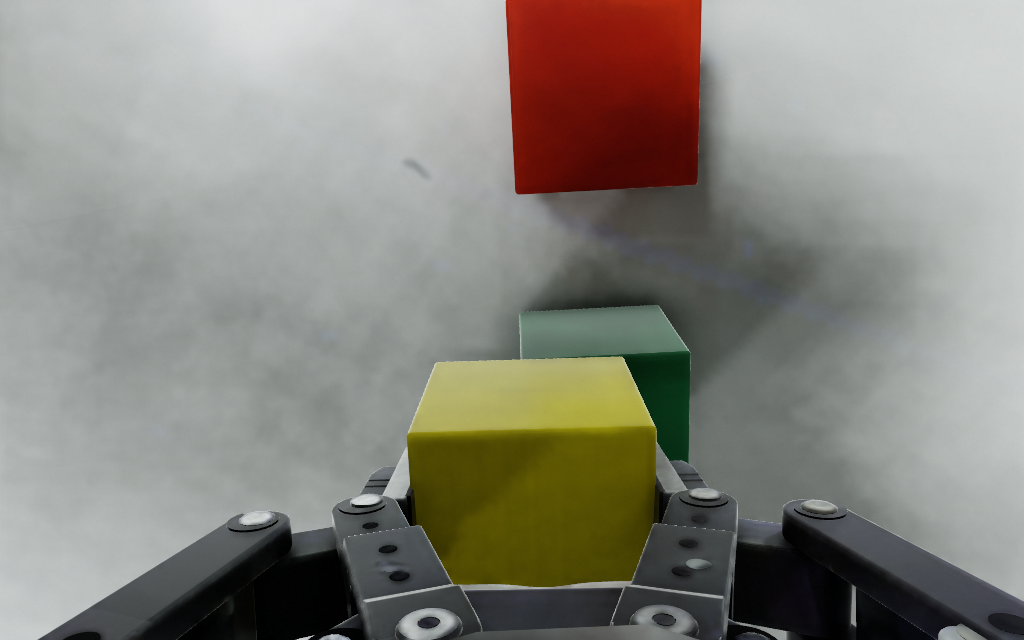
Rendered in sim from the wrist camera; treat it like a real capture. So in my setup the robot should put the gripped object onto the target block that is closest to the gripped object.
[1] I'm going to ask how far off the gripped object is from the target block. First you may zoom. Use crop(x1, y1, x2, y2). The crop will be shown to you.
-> crop(300, 150, 790, 640)
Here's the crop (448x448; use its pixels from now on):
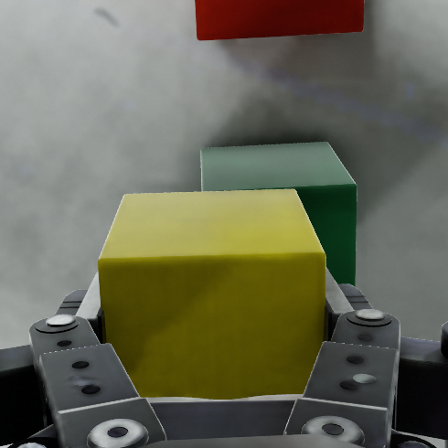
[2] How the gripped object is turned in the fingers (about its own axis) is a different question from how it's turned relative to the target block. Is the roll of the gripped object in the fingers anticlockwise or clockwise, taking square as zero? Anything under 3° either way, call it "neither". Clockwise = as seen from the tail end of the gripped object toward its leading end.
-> neither
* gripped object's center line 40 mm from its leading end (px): (213, 339)
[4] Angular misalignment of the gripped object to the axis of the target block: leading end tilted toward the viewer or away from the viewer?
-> away
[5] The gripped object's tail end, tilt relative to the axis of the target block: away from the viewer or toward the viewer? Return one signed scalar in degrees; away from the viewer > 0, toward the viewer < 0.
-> -4
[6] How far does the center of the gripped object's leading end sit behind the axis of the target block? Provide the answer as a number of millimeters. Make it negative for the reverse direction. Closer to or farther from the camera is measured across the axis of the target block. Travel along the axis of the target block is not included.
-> -10.7
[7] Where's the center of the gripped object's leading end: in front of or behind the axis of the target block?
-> in front
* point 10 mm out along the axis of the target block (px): (285, 273)
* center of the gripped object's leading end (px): (211, 270)
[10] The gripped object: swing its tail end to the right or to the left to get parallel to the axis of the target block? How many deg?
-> 0°
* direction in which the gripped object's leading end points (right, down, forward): [0.01, -0.24, 0.97]
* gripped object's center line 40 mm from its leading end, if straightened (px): (216, 349)
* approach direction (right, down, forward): [0.00, -0.30, 0.95]
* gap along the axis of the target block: 21.1 mm
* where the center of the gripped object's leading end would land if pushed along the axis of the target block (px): (210, 240)
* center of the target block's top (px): (281, 259)
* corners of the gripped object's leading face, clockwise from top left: (123, 193), (296, 187), (296, 344), (132, 348)
